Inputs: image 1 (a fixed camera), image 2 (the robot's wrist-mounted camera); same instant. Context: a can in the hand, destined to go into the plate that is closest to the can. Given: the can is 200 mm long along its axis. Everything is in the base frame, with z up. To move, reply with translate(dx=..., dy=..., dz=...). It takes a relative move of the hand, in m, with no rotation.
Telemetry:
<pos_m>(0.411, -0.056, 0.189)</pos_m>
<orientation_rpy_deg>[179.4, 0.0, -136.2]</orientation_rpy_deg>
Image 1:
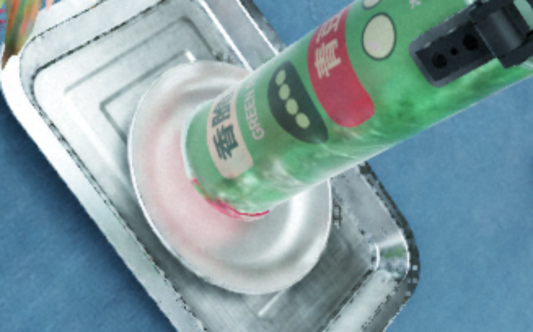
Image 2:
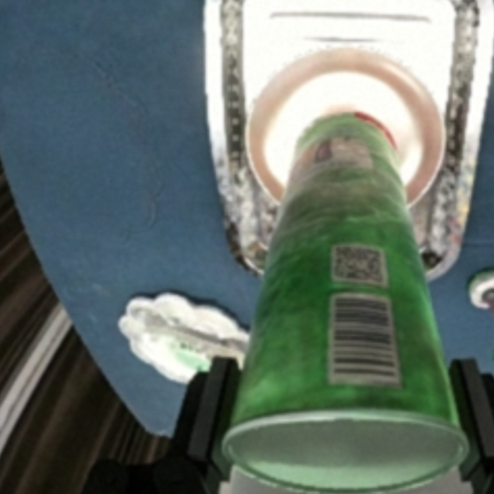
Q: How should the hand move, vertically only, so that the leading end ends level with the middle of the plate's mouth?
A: translate(dx=0.000, dy=0.000, dz=-0.003)
